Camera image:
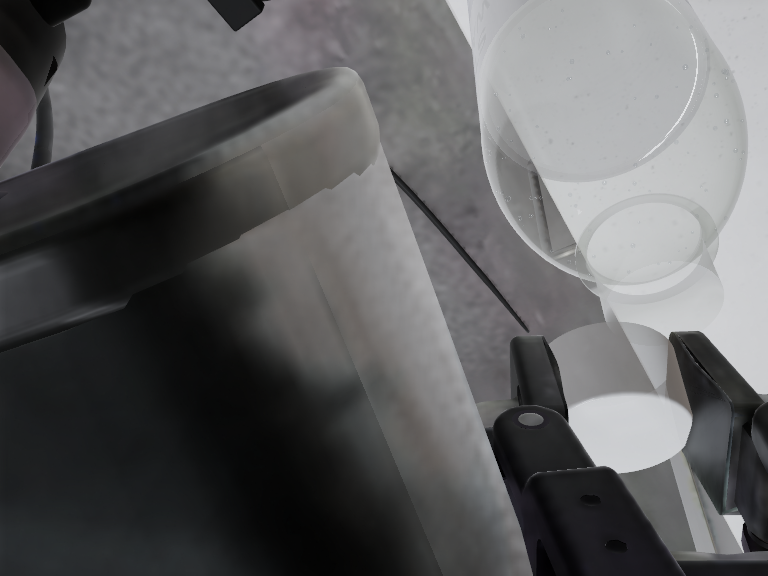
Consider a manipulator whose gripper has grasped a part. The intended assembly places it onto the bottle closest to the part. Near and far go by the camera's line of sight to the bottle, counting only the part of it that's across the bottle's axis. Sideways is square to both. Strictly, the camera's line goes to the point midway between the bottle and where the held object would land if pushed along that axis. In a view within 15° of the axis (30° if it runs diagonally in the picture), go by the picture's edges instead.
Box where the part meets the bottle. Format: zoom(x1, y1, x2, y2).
zoom(348, 150, 768, 570)
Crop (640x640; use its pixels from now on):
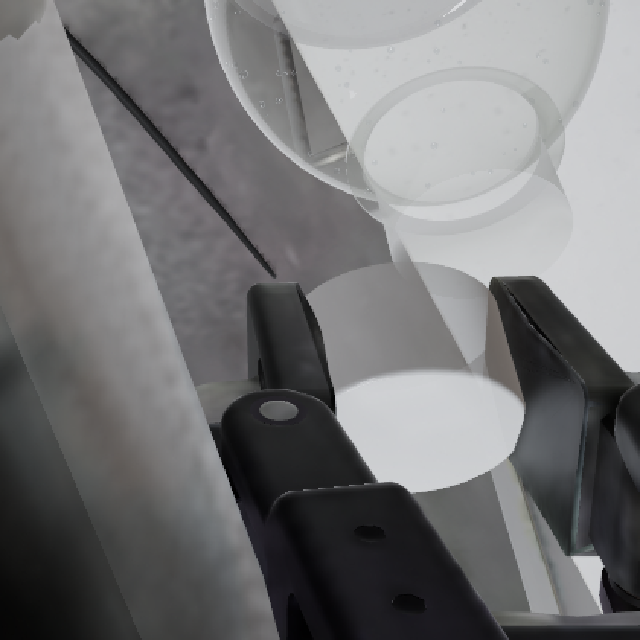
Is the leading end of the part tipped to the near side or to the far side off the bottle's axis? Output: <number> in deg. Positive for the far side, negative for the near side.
-4
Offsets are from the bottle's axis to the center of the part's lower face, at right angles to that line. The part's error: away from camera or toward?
Away from the camera.
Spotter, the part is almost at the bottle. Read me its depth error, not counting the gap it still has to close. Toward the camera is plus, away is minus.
-1 mm
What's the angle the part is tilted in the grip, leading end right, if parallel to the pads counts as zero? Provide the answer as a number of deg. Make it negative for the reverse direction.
0
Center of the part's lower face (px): [390, 330]
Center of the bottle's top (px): [455, 160]
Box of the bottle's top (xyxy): [347, 73, 566, 237]
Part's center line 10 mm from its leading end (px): [402, 388]
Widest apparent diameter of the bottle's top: 224 px
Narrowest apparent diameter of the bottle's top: 158 px
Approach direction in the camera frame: [0.04, -0.67, 0.74]
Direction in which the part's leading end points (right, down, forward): [0.03, -0.72, 0.69]
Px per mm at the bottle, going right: 6.8
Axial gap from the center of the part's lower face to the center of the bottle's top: 30 mm
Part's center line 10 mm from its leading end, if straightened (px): [402, 385]
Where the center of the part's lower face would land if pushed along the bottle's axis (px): [358, 191]
